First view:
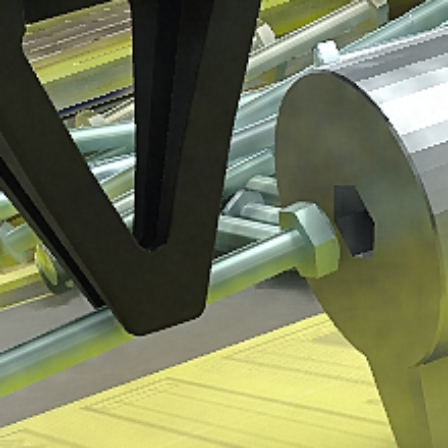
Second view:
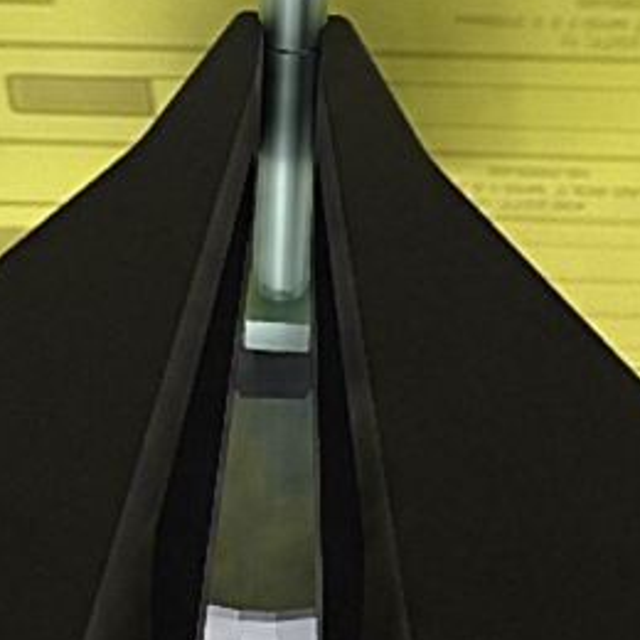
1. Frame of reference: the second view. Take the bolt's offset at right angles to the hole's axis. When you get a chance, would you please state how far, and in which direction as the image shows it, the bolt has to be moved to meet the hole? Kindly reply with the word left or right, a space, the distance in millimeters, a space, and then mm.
left 1 mm

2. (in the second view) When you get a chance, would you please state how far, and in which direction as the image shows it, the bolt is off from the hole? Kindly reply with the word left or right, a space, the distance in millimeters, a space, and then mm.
right 1 mm

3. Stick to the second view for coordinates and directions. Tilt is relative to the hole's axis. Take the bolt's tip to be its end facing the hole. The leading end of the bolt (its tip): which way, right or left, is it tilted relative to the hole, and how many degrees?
Left, 3.5°

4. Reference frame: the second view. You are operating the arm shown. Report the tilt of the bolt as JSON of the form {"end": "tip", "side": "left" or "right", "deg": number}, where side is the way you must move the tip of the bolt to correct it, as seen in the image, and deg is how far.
{"end": "tip", "side": "right", "deg": 3.5}

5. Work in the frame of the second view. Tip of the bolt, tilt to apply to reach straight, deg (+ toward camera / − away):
-4.5°

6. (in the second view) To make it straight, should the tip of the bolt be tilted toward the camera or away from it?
The tip should be tilted 4.5° away from the camera.

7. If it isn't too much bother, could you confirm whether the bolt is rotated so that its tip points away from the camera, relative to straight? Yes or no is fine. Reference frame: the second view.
No
